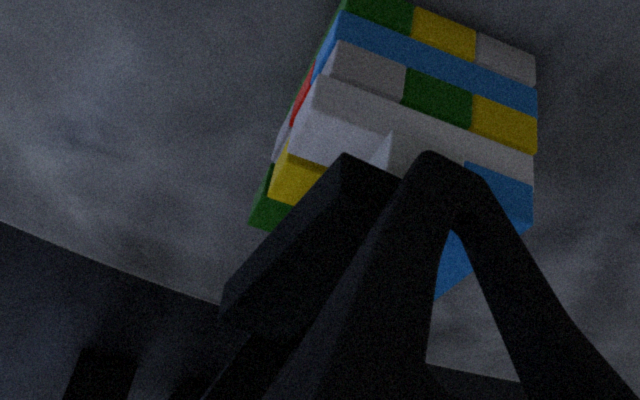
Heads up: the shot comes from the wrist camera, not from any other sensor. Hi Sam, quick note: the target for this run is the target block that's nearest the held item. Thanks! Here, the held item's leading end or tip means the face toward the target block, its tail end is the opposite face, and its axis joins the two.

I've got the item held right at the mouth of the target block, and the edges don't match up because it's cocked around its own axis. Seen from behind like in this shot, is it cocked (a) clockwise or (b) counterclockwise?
a
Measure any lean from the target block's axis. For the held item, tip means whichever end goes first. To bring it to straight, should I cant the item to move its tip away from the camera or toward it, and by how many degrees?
Tip toward the camera, 7°
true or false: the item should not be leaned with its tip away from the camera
true
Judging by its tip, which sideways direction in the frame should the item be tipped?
Right
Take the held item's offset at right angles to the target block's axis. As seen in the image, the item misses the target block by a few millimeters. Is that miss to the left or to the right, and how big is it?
To the right, 3 mm
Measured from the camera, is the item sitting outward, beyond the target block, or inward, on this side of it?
Inward
